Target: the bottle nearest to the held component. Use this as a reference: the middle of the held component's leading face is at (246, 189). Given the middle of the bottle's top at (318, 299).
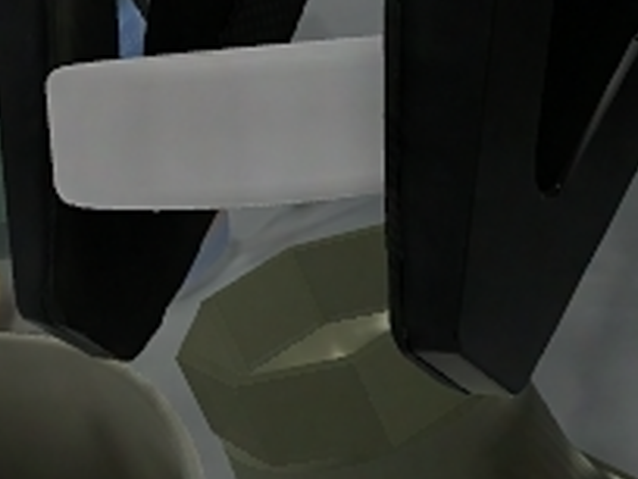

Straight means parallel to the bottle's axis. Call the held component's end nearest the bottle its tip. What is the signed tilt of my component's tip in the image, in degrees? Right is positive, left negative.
-20°
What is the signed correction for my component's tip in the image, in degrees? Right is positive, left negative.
20°
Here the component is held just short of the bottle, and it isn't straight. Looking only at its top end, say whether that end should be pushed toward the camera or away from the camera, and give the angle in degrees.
Toward the camera, 14°
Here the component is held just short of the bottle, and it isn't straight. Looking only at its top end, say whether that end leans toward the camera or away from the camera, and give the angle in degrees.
Away from the camera, 14°
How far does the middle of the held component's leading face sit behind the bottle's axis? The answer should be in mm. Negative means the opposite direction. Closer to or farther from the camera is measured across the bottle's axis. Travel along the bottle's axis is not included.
-2.2
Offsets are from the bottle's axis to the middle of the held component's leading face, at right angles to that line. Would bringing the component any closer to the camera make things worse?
Yes
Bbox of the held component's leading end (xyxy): [58, 168, 448, 214]
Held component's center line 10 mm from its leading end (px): (235, 70)
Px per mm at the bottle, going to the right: 12.0
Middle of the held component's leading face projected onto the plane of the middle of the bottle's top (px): (306, 316)
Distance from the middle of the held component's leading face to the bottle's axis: 2.6 mm
